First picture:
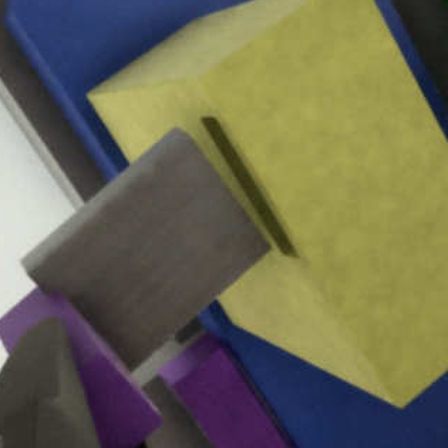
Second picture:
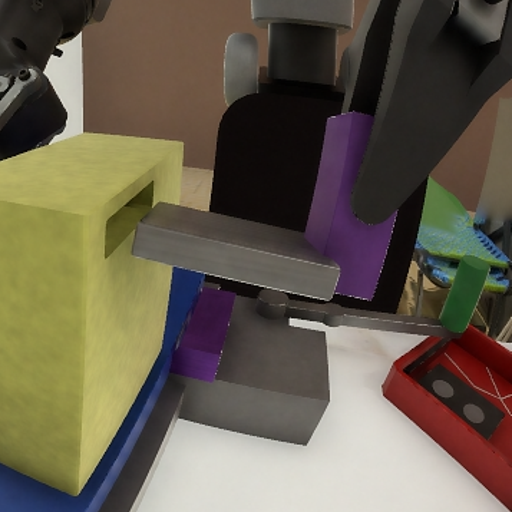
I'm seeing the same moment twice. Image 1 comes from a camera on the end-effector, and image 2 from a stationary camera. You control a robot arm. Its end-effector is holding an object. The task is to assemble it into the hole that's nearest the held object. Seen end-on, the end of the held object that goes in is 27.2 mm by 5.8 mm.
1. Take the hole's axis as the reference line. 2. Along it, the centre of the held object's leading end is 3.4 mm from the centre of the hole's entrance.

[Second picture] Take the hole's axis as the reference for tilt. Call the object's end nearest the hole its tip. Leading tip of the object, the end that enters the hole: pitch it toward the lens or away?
Away
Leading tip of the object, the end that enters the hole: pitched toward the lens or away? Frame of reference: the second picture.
Toward the lens
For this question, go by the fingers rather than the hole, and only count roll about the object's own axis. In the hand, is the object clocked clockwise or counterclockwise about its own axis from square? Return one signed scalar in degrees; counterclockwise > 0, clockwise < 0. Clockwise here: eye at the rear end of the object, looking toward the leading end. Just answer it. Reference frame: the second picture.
1
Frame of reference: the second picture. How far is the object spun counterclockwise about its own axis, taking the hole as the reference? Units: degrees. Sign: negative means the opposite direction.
-11
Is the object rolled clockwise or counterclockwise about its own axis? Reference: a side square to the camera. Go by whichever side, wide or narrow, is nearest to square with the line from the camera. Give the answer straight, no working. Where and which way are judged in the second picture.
Counterclockwise
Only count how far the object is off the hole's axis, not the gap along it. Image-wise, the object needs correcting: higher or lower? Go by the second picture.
Higher
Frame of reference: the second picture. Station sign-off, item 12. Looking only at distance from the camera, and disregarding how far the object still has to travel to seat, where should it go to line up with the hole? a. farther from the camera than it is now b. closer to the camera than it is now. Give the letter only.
a
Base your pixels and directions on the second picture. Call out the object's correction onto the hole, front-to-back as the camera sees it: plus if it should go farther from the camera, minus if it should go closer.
+2.1 mm
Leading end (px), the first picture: (226, 188)
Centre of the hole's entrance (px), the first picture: (250, 188)
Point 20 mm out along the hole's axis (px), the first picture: (156, 258)
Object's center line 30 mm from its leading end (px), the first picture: (90, 306)
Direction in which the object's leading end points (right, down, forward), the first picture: [0.75, -0.66, 0.06]
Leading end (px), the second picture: (145, 224)
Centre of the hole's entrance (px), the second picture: (133, 214)
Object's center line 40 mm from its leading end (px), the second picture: (345, 268)
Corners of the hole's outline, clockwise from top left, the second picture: (105, 220), (154, 178), (152, 209), (104, 261)
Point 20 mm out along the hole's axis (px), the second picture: (234, 231)
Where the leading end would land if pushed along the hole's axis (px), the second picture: (128, 221)
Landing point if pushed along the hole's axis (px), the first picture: (241, 176)
